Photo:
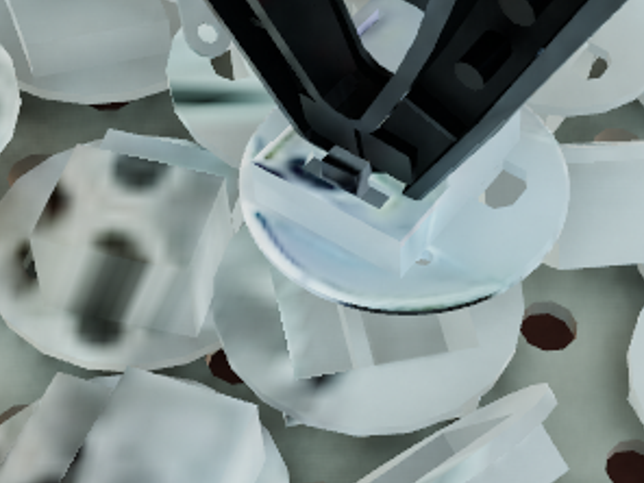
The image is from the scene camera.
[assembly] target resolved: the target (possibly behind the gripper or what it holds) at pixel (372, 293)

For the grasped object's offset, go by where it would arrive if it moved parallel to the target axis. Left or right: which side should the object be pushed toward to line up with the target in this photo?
left

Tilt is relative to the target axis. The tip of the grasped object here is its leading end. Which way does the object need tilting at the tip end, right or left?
Left

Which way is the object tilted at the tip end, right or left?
Right

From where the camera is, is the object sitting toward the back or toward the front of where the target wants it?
back

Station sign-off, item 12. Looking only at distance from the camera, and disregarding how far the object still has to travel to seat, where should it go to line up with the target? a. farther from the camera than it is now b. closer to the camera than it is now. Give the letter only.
b

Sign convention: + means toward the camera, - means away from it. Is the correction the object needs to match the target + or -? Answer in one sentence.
The correction is +.
